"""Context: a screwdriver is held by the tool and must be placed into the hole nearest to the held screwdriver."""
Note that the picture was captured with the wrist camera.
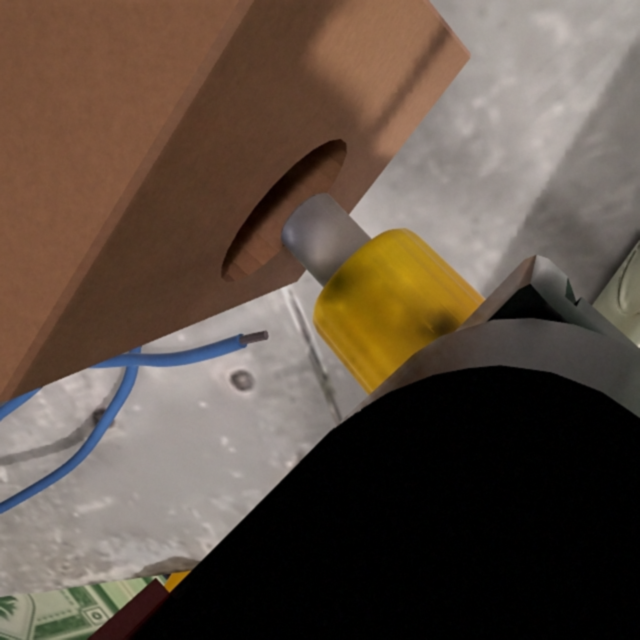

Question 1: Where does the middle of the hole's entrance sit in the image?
(285, 213)
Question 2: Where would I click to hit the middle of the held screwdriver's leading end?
(303, 215)
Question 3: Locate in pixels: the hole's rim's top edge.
(346, 142)
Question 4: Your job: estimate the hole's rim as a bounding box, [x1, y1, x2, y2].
[221, 139, 346, 281]
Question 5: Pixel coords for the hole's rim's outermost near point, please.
(264, 196)
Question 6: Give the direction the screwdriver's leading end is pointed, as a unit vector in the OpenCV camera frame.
[-0.65, -0.72, 0.25]
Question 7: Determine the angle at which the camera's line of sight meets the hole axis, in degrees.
75
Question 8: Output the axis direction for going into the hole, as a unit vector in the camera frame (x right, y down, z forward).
[-0.74, -0.66, 0.12]
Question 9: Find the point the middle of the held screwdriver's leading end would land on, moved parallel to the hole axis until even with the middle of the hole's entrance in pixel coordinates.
(295, 209)
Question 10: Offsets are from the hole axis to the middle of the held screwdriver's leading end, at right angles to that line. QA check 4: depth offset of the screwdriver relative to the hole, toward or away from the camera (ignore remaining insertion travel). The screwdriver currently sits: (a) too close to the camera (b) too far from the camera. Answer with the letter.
b
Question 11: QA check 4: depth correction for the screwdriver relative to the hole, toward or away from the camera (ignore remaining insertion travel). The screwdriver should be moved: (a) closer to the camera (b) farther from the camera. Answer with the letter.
a
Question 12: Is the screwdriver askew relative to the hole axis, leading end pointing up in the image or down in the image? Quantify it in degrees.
5° up
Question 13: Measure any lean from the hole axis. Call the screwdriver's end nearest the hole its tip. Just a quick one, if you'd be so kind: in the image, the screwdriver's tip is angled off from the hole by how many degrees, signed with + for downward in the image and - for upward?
-5°
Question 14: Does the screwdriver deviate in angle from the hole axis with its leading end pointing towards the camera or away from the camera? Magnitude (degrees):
8° away
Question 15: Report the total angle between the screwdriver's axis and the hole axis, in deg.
10
